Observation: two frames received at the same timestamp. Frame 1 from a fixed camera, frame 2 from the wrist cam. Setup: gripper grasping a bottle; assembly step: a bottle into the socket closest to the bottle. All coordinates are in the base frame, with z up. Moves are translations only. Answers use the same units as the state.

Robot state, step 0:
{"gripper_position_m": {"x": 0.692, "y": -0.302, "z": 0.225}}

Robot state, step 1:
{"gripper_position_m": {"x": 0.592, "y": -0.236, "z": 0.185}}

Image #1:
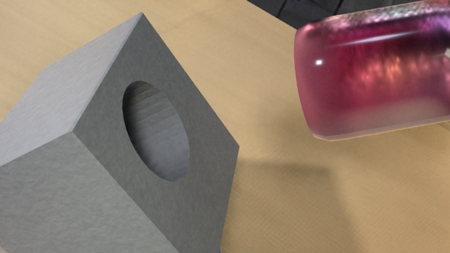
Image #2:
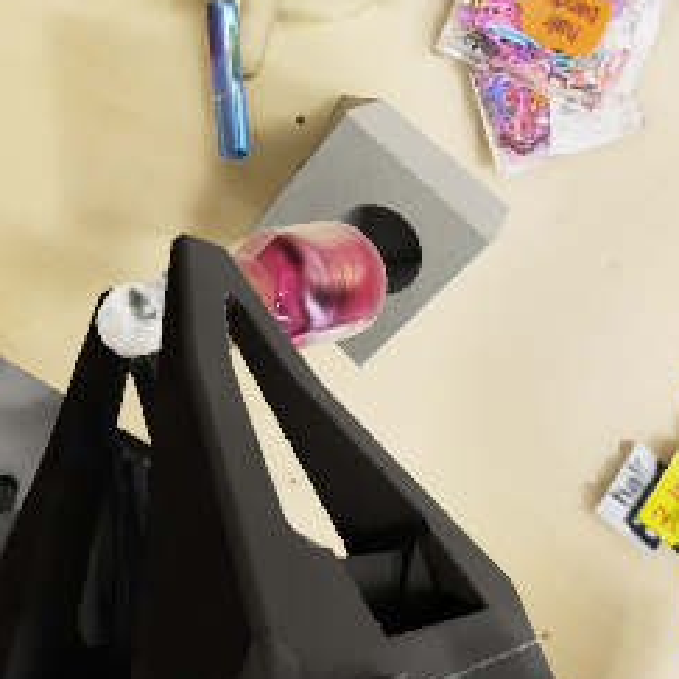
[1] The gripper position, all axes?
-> {"x": 0.592, "y": -0.236, "z": 0.185}
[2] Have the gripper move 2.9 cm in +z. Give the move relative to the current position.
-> {"x": 0.000, "y": 0.000, "z": 0.029}
